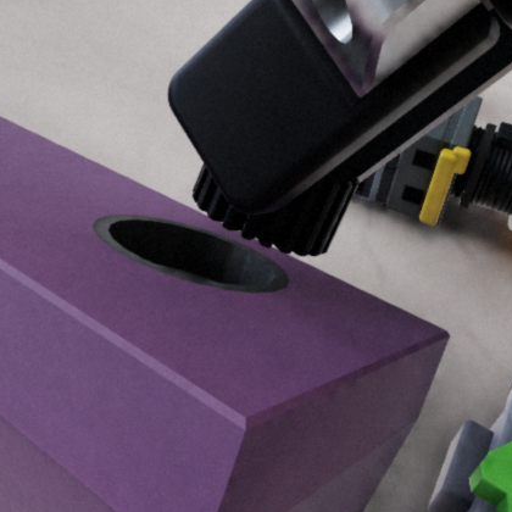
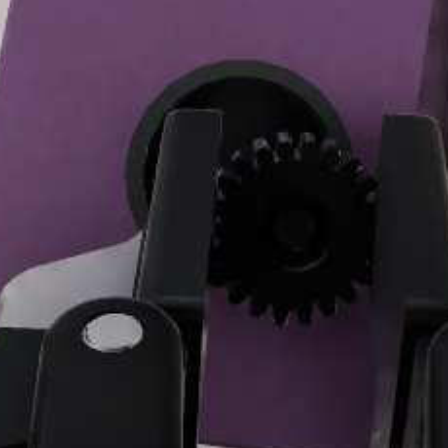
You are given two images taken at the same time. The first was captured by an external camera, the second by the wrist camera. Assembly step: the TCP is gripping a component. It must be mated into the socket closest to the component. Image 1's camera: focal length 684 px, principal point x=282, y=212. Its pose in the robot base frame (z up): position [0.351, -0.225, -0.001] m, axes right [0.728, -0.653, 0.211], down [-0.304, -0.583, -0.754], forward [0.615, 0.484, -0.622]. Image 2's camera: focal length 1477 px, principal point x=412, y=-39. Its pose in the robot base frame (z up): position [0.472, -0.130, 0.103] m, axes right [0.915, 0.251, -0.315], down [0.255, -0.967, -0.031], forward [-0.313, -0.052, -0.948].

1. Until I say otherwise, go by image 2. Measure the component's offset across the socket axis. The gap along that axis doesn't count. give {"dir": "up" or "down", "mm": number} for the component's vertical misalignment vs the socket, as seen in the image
{"dir": "down", "mm": 5.9}

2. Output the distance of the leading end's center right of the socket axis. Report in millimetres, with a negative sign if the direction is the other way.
6.1

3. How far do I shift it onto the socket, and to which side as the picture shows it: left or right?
6.1 mm to the left

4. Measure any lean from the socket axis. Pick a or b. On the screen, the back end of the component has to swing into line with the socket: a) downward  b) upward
b
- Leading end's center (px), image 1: x=260, y=221
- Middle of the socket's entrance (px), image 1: x=193, y=250
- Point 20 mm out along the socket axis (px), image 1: x=235, y=117
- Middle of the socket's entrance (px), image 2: x=241, y=172
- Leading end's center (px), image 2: x=292, y=220
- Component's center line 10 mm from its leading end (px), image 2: x=295, y=229
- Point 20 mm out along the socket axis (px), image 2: x=249, y=167
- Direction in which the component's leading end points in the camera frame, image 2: [-0.11, 0.06, 0.99]
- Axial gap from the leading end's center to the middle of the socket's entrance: 6.4 mm
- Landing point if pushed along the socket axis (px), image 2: x=288, y=220
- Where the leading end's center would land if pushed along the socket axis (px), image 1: x=246, y=261
